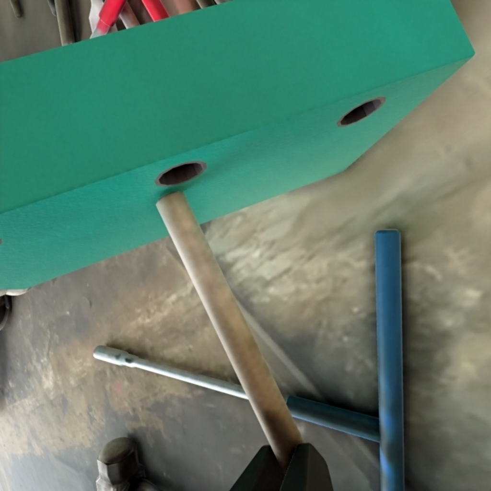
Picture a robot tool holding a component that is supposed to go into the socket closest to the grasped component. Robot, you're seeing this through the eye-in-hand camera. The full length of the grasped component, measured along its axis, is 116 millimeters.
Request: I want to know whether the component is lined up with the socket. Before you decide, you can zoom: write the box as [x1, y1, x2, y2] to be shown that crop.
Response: [70, 120, 280, 330]
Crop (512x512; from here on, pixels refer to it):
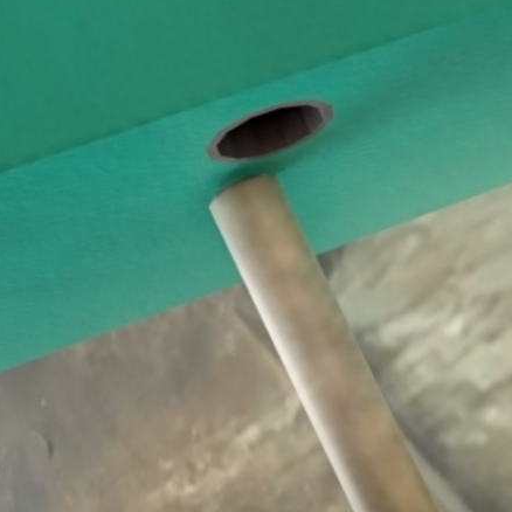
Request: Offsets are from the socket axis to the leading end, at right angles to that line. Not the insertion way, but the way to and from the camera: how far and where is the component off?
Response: 12.8 mm too far from the camera
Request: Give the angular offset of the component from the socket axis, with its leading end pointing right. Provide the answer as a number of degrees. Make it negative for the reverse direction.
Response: -4
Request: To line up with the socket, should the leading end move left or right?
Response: Right
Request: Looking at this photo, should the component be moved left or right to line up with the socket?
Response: It should be moved right.
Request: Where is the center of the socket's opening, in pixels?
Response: (271, 132)
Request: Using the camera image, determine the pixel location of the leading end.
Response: (240, 186)
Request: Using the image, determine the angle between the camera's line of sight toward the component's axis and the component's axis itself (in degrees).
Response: 73 deg
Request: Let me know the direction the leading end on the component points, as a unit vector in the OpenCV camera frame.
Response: [-0.44, -0.89, 0.07]
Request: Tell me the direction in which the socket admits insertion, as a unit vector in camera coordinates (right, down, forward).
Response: [-0.37, -0.92, 0.08]
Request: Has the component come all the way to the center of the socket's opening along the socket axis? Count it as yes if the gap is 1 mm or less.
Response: Yes
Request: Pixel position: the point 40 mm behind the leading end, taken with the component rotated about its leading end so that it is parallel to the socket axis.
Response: (348, 464)
